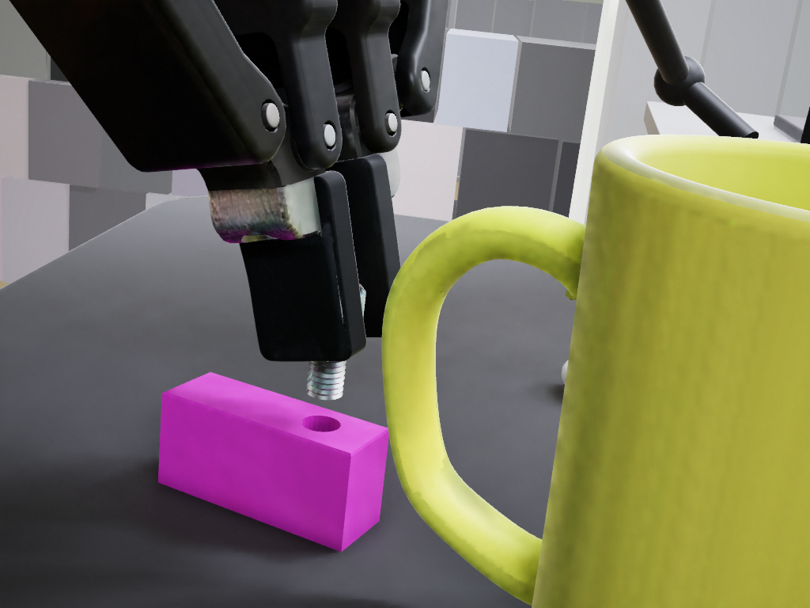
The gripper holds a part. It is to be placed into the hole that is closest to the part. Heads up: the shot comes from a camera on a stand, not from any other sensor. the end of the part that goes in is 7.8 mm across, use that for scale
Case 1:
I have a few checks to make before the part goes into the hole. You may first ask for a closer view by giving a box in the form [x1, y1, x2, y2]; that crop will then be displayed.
[280, 310, 400, 430]
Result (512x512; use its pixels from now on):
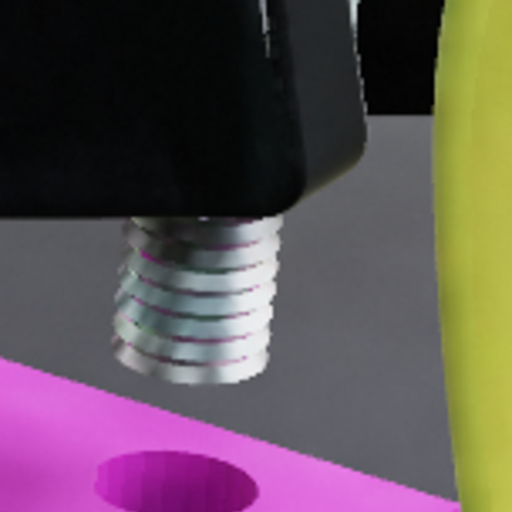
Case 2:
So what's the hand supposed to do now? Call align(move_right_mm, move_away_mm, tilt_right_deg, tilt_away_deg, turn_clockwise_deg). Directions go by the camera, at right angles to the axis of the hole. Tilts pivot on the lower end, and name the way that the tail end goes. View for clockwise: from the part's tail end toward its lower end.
align(-0.1, -0.1, -1, 2, 0)
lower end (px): (189,350)
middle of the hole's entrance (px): (174,485)
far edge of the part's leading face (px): (192,319)
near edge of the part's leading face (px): (186,383)
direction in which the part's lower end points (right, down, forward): [-0.12, 0.94, 0.32]
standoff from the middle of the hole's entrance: 7 mm
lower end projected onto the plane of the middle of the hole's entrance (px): (177,484)
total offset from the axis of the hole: 0 mm
